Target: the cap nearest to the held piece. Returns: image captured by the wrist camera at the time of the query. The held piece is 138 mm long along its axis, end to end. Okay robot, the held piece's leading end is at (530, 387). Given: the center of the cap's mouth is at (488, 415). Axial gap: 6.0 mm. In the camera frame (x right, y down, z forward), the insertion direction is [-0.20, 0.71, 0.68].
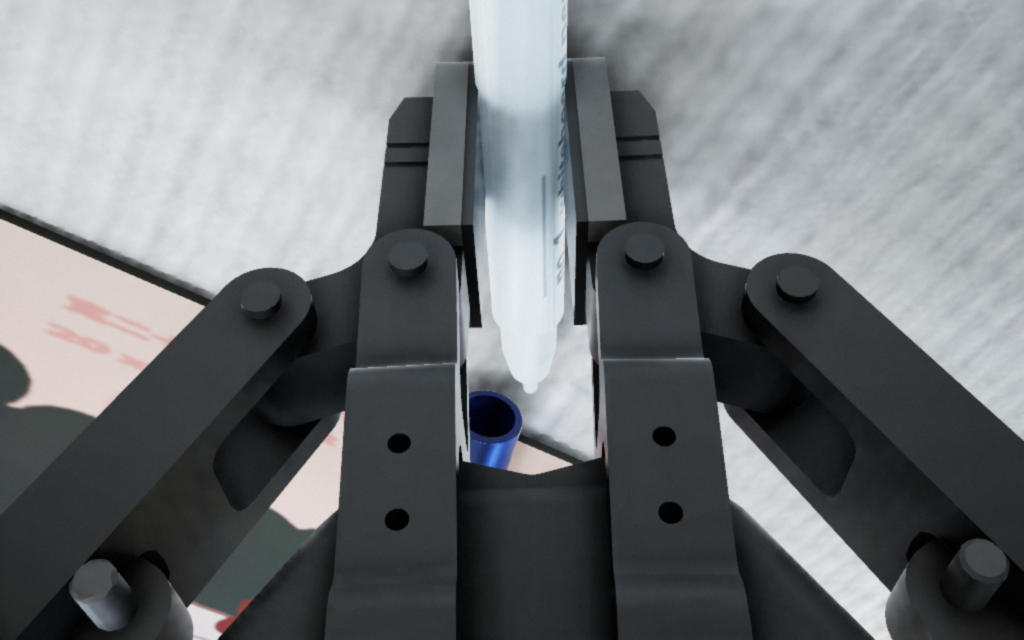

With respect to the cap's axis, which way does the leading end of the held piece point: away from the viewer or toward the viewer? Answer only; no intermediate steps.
away

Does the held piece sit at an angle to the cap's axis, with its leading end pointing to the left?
no

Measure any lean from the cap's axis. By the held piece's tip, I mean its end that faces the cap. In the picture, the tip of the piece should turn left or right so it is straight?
left

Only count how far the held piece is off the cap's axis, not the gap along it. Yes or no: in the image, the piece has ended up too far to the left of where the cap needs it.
No

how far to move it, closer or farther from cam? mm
closer, 5.5 mm
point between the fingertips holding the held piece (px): (523, 135)
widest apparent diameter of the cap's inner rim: 55 px
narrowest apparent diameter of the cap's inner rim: 41 px
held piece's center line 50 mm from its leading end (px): (525, 223)
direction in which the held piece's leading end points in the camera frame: [0.03, 0.62, 0.79]
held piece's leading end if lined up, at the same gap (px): (493, 397)
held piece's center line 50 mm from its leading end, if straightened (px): (588, 201)
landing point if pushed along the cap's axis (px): (524, 406)
